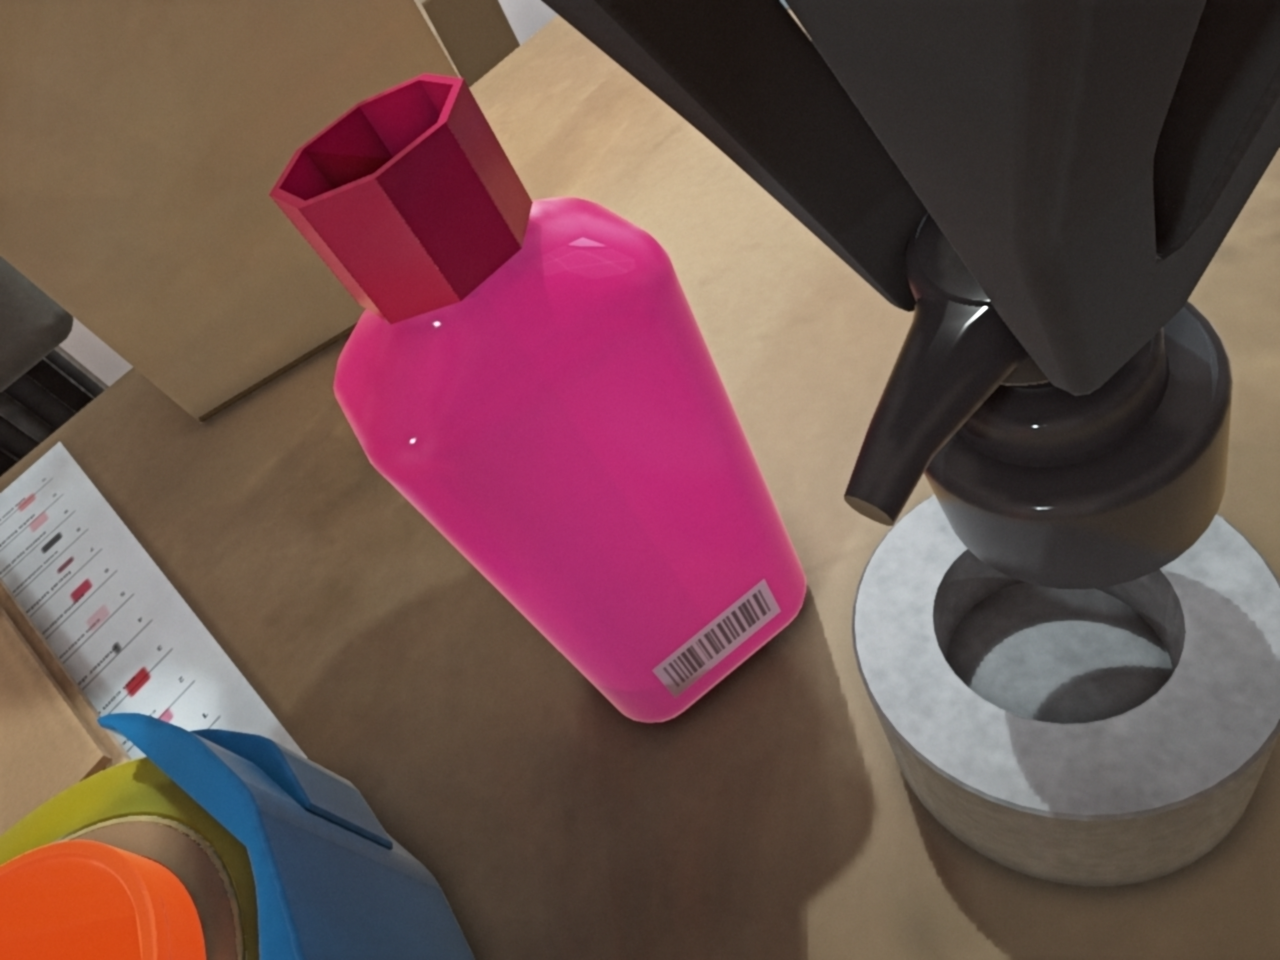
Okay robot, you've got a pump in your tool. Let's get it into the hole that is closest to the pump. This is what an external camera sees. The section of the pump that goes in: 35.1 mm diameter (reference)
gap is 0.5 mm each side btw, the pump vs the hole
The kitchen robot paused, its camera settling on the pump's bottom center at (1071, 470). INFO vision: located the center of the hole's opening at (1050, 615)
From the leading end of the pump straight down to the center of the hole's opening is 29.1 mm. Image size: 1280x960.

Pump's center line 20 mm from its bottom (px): (1053, 392)
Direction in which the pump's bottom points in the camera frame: [0.50, 0.47, 0.73]

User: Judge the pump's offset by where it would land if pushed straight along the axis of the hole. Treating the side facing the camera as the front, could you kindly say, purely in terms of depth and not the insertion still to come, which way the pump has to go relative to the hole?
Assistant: Toward the front

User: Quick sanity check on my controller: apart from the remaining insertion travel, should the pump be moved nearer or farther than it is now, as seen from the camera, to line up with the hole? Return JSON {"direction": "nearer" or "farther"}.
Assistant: {"direction": "nearer"}
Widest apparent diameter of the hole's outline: 253 px
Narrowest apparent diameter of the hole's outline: 198 px

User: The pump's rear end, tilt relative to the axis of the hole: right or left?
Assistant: Left

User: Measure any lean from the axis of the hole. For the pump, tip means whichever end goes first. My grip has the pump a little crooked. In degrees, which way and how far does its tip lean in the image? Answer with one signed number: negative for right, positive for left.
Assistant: -5.5°
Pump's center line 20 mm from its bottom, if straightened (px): (1070, 370)
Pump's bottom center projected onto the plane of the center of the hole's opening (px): (1072, 579)
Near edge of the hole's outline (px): (1053, 723)

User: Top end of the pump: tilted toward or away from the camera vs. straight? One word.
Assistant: toward
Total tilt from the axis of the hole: 10.5°
